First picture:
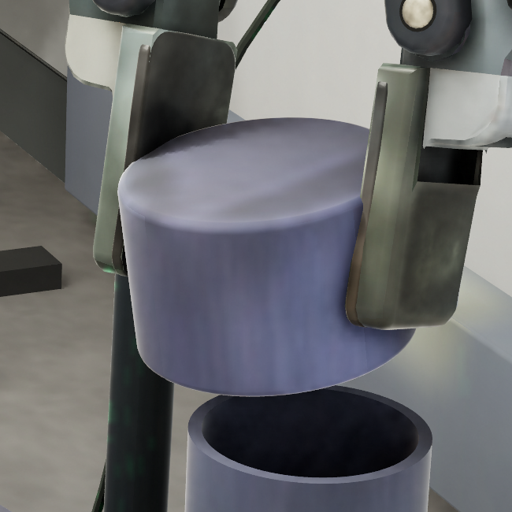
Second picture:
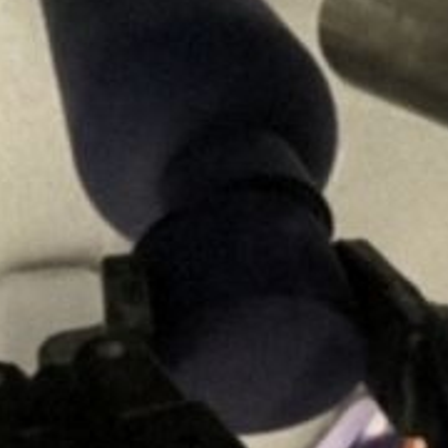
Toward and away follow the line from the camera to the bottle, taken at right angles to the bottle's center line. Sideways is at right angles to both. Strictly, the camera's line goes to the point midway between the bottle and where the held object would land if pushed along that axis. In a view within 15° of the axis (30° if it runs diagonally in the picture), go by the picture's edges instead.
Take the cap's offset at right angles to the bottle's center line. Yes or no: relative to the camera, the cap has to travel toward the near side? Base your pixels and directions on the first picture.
Yes

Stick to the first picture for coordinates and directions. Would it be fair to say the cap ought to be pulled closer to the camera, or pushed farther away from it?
pulled

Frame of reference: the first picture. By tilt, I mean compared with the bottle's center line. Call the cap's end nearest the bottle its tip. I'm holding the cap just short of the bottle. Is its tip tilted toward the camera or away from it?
Away from the camera.

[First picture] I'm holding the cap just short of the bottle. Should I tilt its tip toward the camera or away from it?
Toward the camera.

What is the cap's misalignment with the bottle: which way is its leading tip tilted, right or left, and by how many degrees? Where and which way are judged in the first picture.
Right, 8 degrees

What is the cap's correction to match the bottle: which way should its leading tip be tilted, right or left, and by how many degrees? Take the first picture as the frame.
Left, 8 degrees

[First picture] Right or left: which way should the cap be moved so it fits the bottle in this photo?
right
